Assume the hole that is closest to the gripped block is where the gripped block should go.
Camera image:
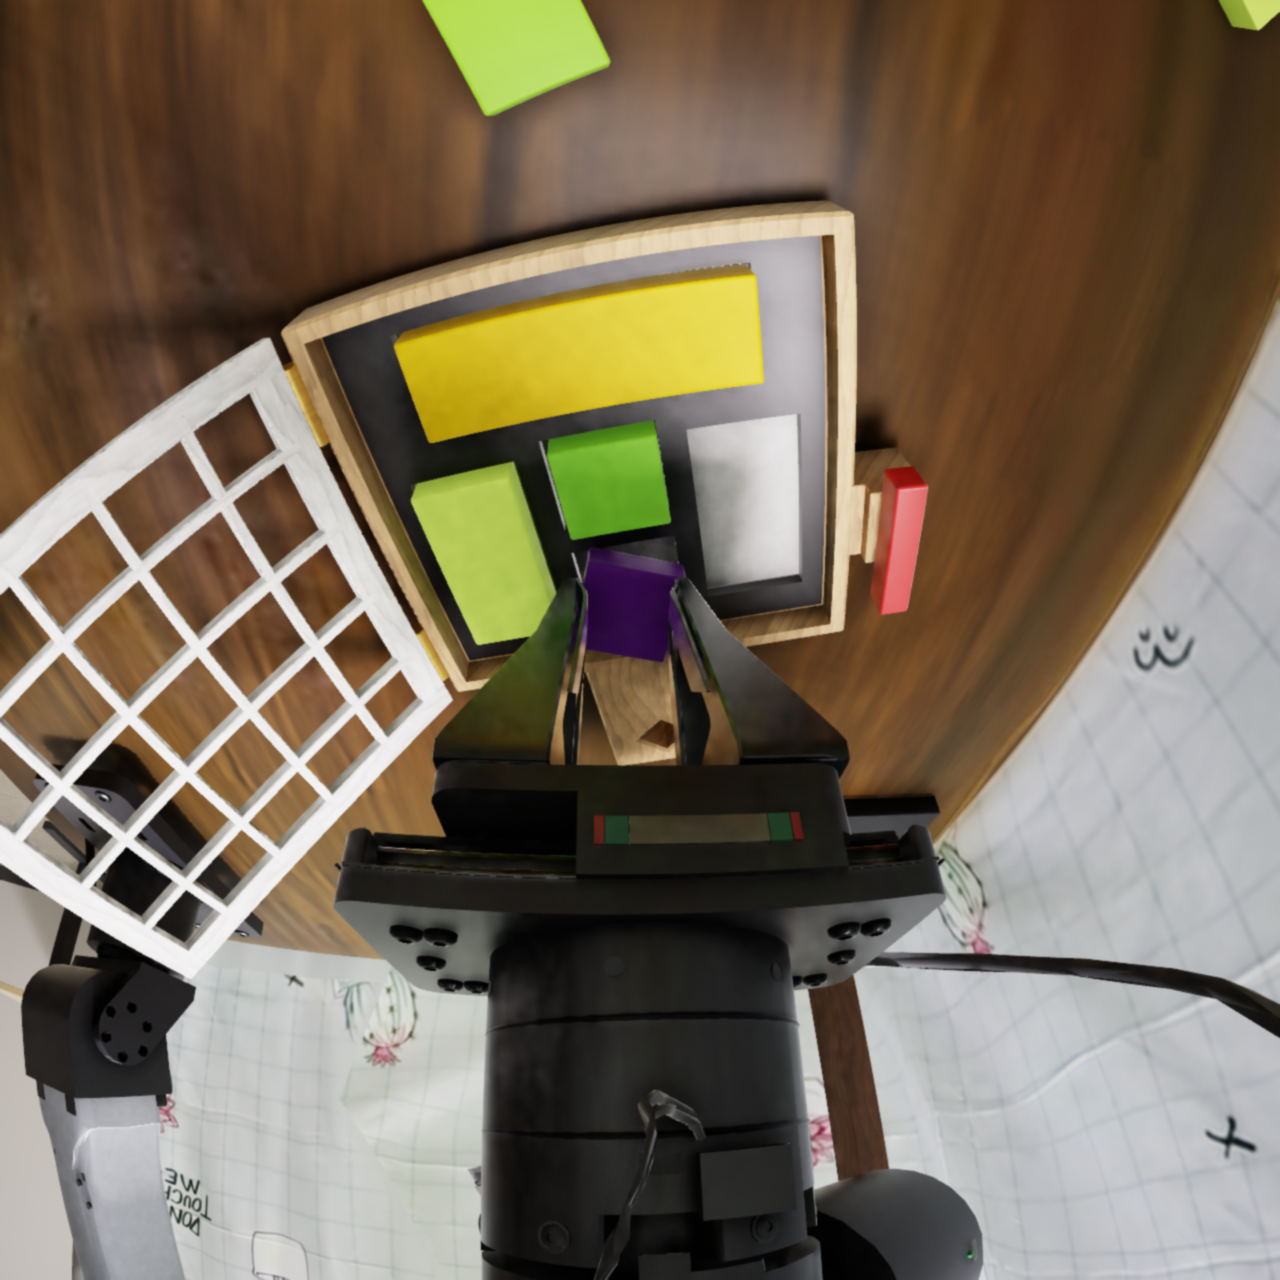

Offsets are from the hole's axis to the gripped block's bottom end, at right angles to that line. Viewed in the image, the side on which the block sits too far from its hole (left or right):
Left

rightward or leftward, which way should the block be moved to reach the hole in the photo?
rightward

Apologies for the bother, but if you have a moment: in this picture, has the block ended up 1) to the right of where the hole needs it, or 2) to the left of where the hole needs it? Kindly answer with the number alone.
2

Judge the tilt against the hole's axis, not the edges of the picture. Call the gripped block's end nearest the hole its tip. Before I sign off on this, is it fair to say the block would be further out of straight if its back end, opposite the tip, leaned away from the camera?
No

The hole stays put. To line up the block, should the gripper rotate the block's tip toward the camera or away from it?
Rotate the tip 15° toward the camera.

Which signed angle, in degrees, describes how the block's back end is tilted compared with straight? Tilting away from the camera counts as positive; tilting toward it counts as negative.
-15°

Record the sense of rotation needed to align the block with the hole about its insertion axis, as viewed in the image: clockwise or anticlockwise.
anticlockwise

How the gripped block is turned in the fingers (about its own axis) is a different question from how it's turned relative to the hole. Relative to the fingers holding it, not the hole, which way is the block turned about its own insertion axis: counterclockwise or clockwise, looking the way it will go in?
Clockwise
